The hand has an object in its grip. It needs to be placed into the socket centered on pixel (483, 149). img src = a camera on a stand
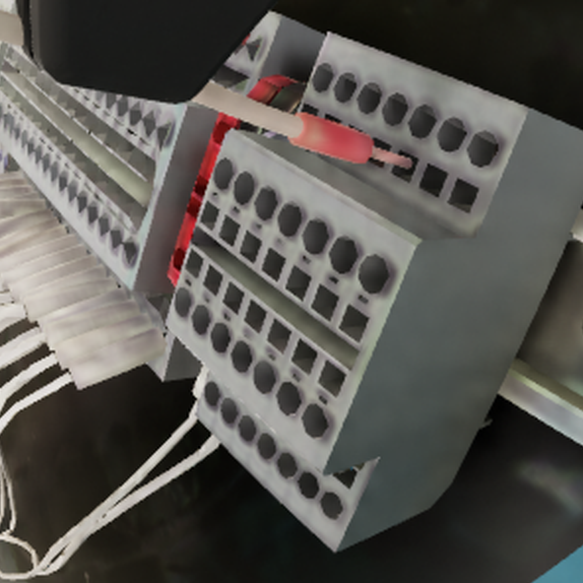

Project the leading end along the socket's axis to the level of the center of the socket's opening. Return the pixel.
(415, 165)
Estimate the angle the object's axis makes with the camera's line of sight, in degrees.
35°
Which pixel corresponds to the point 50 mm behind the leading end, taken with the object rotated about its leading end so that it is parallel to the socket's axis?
(47, 100)
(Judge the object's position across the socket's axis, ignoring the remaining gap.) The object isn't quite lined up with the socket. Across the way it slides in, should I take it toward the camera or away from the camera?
toward
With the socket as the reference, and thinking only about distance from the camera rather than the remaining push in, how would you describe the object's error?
Further from the camera than the target
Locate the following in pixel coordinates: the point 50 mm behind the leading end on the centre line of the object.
(59, 56)
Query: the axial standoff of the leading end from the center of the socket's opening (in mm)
1.6 mm
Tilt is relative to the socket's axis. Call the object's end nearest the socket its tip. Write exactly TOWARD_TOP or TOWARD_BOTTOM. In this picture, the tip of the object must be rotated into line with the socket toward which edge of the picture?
TOWARD_TOP
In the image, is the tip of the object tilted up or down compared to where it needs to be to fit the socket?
down
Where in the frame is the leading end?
(408, 163)
